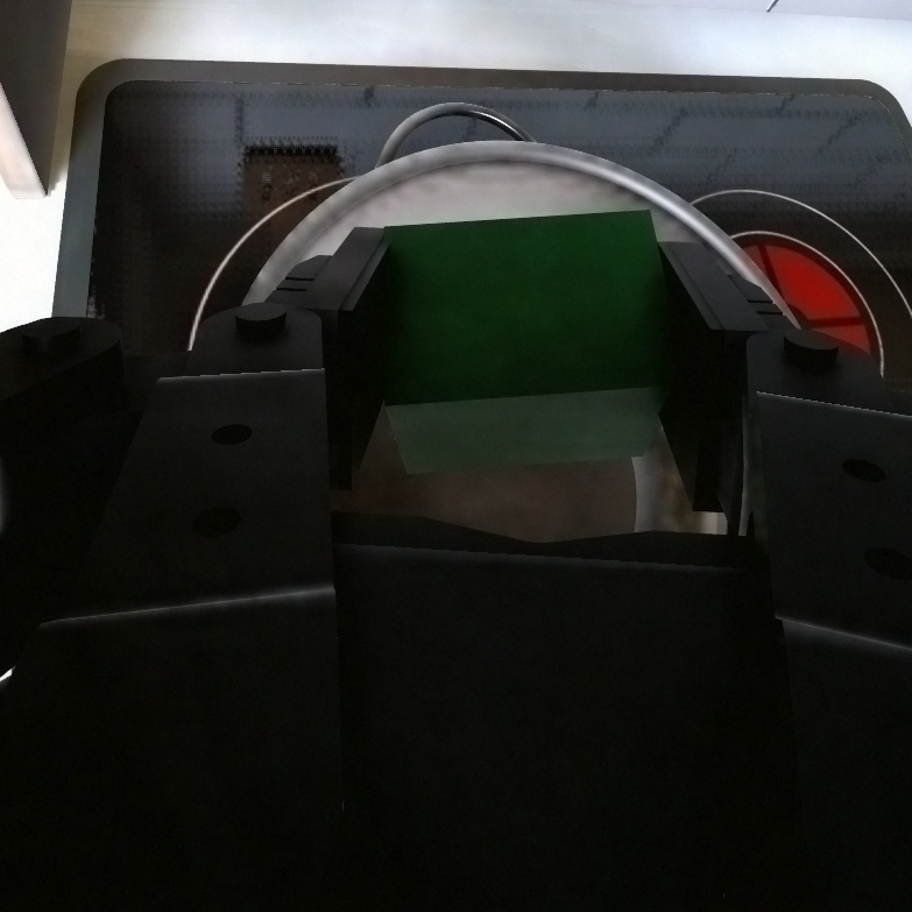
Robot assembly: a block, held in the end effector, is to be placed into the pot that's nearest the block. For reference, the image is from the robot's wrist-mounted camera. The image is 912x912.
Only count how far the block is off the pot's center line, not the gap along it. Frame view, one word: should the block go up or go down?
down
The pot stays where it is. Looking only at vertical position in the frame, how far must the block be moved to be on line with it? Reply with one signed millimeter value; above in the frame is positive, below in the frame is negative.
-2.1 mm
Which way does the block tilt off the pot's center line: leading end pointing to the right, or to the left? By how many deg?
Right, 15 degrees
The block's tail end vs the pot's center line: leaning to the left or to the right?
Left
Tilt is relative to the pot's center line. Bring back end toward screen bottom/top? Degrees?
Toward screen bottom, 2°
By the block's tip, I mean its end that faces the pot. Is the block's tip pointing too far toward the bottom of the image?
Yes
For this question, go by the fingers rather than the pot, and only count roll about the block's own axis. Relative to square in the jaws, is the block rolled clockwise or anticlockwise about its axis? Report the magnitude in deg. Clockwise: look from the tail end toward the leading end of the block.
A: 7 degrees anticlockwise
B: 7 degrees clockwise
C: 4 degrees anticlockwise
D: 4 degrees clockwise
A
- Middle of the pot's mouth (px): [556, 417]
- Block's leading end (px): [517, 387]
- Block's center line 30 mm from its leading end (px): [525, 317]
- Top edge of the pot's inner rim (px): [543, 153]
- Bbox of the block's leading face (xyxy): [404, 309, 642, 474]
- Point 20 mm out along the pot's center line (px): [595, 386]
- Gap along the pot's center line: 0.97 cm
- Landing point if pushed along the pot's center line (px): [502, 402]
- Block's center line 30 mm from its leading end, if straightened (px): [577, 325]
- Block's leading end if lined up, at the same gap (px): [574, 403]
